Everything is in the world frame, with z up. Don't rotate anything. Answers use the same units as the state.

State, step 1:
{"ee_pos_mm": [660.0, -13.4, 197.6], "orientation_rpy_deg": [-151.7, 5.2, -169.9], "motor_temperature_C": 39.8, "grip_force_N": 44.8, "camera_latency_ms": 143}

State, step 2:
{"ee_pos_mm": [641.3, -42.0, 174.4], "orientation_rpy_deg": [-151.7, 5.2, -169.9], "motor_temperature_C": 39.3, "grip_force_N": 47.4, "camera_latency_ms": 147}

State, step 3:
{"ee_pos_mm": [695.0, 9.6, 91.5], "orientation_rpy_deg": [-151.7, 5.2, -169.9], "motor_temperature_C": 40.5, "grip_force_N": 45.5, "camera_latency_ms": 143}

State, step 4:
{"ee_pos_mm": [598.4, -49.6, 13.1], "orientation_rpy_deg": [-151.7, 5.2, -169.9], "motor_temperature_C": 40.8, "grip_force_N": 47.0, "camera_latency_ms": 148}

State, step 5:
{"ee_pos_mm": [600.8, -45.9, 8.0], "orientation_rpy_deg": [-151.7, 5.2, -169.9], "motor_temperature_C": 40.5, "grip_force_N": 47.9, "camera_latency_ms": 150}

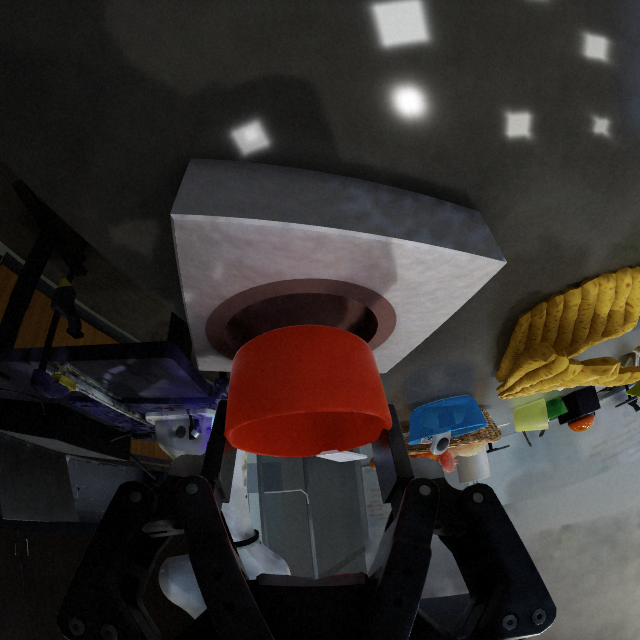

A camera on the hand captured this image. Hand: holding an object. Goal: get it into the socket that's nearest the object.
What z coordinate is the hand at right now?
8.0 mm
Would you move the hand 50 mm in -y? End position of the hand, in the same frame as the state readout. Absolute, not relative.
[600.8, -95.9, 8.0]
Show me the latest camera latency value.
150 ms
